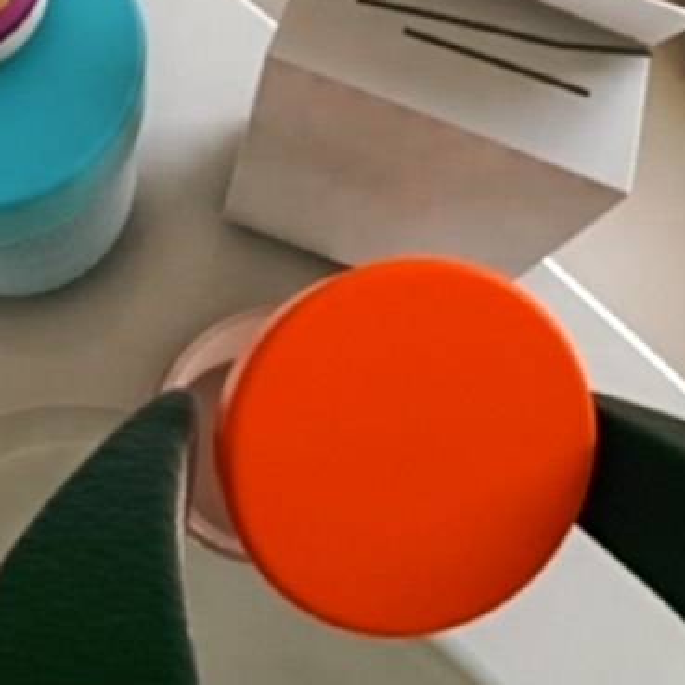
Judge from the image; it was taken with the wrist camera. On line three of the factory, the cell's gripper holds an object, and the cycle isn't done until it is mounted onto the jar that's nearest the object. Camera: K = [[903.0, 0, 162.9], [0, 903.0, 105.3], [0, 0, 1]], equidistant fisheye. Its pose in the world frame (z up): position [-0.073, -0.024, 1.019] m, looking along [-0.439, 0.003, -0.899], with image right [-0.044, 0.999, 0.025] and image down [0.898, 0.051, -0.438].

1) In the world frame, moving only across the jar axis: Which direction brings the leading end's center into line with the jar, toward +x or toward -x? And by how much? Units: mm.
-x, 4.9 mm
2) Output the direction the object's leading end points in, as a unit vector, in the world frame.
[-0.19, 0.01, -0.98]
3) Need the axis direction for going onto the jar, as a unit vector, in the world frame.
[0.00, 0.00, -1.00]
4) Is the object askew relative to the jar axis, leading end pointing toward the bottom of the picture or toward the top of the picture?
Up
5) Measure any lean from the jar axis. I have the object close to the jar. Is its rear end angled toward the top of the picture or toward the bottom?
Bottom
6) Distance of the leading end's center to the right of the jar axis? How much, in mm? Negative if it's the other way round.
10.7
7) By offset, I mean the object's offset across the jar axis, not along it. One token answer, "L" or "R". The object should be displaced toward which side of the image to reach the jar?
L
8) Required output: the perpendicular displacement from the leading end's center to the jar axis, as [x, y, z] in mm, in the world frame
[-4.9, -10.9, 0.0]
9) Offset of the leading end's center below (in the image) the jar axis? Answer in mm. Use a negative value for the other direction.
5.4
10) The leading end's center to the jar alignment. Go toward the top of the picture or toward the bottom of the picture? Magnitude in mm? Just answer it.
Up, 5.4 mm
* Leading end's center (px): [389, 440]
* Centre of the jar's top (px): [286, 430]
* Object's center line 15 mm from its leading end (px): [416, 451]
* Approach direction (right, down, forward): [-0.02, 0.44, 0.90]
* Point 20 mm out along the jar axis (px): [305, 419]
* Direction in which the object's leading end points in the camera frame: [-0.01, 0.26, 0.97]
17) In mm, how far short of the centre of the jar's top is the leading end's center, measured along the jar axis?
Unclear when looking along the axis: probably 24 to 43 mm. A side view would help.
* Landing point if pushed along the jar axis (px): [342, 456]
